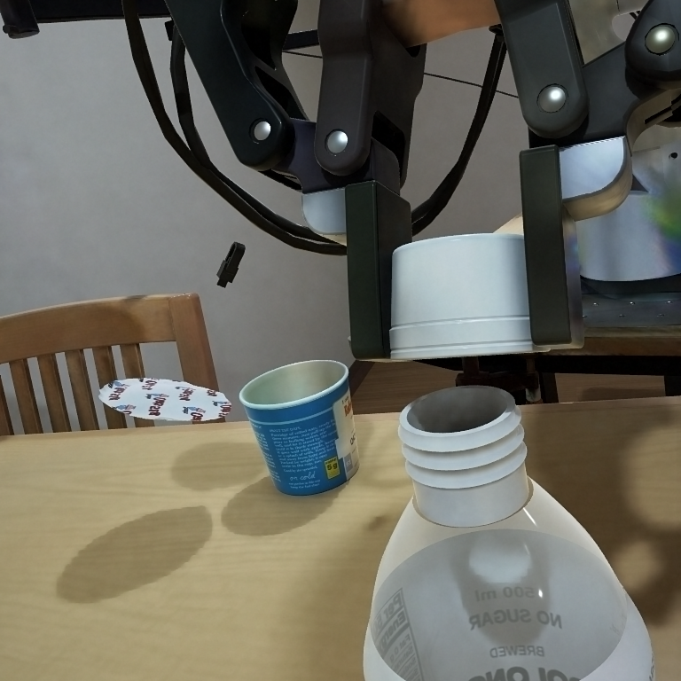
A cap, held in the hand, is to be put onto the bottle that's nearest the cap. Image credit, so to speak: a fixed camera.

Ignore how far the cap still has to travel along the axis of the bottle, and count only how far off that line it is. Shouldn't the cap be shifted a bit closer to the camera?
No

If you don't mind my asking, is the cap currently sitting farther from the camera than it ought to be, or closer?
closer

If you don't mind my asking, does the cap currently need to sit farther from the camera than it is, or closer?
farther

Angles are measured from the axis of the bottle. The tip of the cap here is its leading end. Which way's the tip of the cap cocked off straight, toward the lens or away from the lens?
Toward

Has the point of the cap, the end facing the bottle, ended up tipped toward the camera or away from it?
Toward the camera

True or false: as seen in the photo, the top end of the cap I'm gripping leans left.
False

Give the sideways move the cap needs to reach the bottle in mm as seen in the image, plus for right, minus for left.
-5 mm
